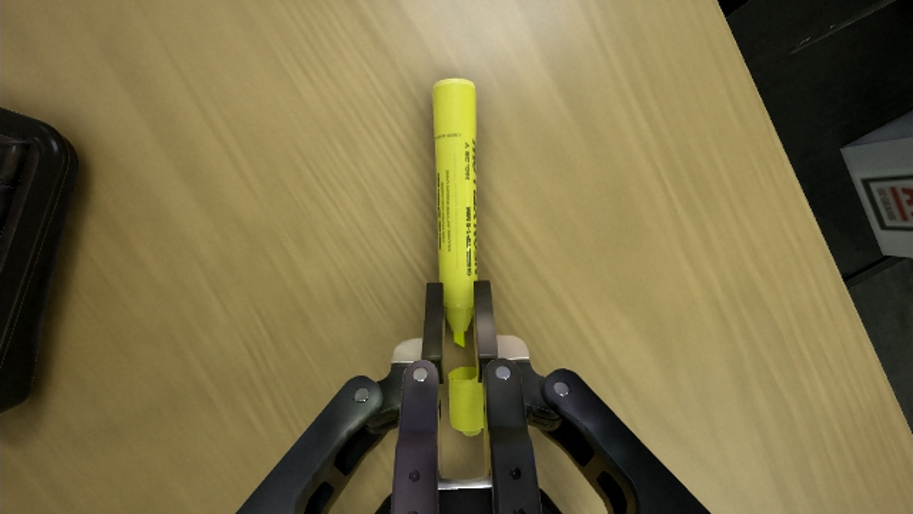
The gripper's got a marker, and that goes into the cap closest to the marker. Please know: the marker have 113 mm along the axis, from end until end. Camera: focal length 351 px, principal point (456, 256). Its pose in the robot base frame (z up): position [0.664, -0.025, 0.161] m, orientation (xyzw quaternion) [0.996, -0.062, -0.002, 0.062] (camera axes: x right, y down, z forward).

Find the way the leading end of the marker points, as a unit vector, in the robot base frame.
[-0.10, -0.99, 0.00]
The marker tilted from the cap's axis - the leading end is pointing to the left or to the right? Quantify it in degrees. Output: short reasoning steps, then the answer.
Leading end at (461, 346)
50 mm back along its center line: (459, 236)
If it were straight, that would be at (447, 237)
The difference has a component of 11.6 px to the right
At about 2.29 px/mm, that's 11.6 / 2.29 = 5.1 mm
Its rear end leans asin(5.1 / 50) = 6° that way, so its leading end points to the left
So: Left, 6 deg
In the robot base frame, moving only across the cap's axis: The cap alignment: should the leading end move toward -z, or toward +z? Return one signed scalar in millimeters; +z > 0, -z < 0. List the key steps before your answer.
Move to the right ≈ -0.3 mm, along [1.00, 0.00, -0.03]
Move further from the camera ≈ -1.7 mm, along [-0.03, 0.00, -1.00]
z: -0.3 × -0.03 + -1.7 × -1.0 = 1.7 mm
So: 1.7
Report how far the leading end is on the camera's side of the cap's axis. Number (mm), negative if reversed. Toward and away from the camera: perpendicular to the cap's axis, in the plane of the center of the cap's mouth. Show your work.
Leading end at (461, 346), cap at (464, 373)
Gap along the axis ≈ 12.2 mm
Pushed straight in, it lands at (465, 371)
Its miss has a component of 1.7 px further from the camera
Scale that way ≈ 0.98 px/mm
Offset = 1.7 / 0.98 = 1.7 mm
So: -1.7
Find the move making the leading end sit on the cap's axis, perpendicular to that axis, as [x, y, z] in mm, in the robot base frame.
[-0.3, 0.0, 1.7]
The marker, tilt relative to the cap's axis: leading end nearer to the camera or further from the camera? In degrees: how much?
0 deg
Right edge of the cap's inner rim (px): (478, 371)
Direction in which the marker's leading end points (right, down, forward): [0.02, 0.99, 0.12]
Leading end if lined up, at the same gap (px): (461, 347)
